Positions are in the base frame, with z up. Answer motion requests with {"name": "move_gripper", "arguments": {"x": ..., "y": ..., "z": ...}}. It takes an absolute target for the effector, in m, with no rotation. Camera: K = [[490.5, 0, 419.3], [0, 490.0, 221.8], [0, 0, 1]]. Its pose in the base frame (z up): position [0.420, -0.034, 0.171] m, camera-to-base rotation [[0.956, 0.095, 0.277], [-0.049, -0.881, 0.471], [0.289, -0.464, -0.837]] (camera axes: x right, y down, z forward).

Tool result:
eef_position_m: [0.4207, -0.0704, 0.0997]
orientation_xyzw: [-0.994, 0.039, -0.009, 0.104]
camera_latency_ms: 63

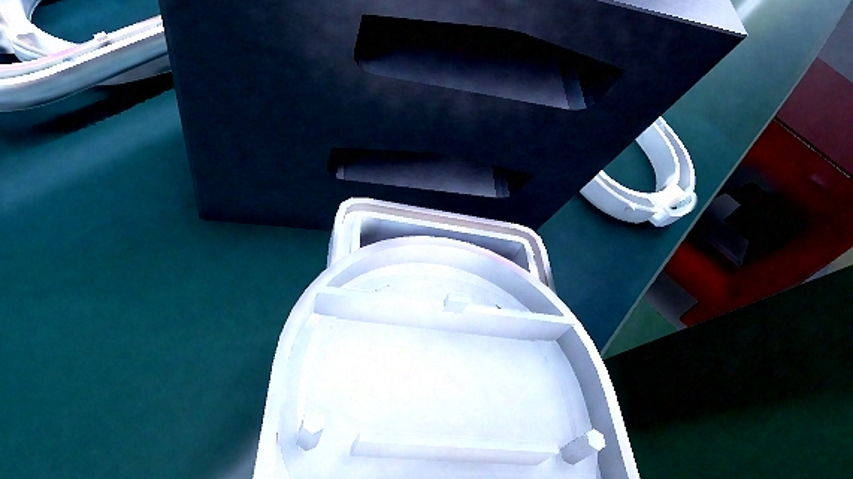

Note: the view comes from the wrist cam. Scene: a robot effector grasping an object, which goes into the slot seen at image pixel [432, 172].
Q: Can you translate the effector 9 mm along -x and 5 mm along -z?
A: {"name": "move_gripper", "arguments": {"x": 0.4117, "y": -0.0704, "z": 0.0947}}
